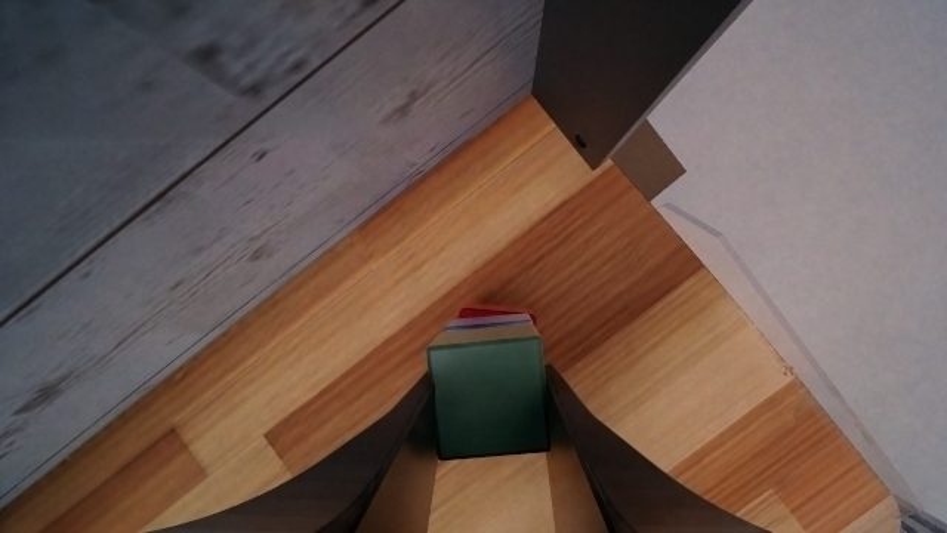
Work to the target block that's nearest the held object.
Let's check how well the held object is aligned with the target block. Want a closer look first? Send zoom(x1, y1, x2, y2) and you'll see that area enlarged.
zoom(380, 270, 570, 460)
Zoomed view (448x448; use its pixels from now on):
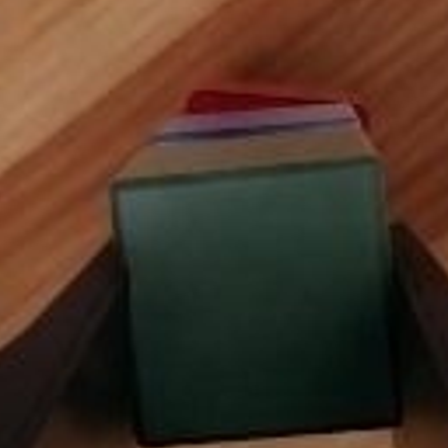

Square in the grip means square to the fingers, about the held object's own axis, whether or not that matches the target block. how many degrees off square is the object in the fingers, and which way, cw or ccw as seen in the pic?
6° ccw

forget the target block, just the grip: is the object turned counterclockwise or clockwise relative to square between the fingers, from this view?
counterclockwise
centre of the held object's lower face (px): (262, 246)
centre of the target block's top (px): (262, 233)
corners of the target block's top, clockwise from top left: (147, 134), (361, 118), (380, 334), (164, 348)
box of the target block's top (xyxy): [147, 118, 380, 348]

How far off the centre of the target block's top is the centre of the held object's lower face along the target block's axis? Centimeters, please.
Can't tell exactly from nearly end-on: about 0.60 to 2.30 cm. A side view would settle it.
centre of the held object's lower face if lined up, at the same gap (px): (261, 245)
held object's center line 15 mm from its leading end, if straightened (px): (258, 272)
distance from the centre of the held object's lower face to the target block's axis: 0.02 cm
